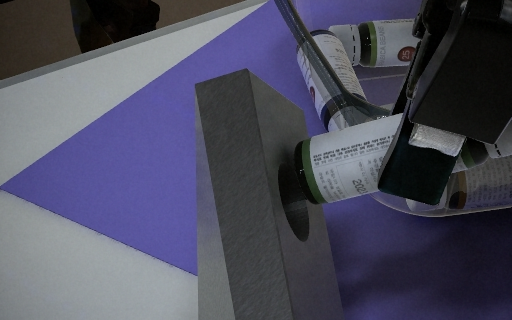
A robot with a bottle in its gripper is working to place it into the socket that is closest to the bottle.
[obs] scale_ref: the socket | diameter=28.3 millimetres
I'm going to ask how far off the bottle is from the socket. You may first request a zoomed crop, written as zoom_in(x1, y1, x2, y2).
zoom_in(240, 60, 450, 270)
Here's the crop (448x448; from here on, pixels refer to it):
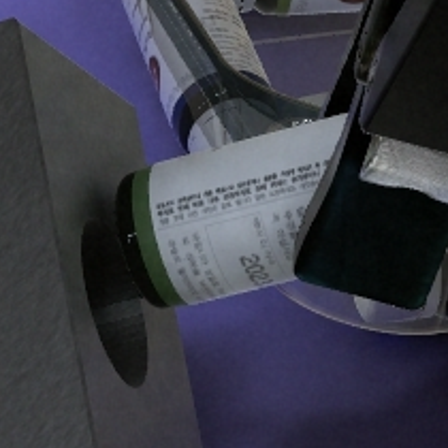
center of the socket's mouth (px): (115, 302)
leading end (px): (136, 243)
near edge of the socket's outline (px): (90, 310)
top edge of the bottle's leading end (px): (119, 176)
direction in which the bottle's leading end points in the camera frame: [-0.92, 0.24, 0.31]
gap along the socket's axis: 1.9 mm
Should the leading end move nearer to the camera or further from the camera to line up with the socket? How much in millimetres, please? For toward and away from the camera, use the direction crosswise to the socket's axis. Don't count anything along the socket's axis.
14.4 mm nearer
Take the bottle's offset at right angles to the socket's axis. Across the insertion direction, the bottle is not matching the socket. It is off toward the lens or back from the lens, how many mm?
Back from the lens, 14.4 mm.
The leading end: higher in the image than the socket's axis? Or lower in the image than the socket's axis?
higher
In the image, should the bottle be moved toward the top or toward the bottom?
Bottom
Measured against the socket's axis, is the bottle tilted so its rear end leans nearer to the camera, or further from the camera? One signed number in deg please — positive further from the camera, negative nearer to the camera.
-0.5
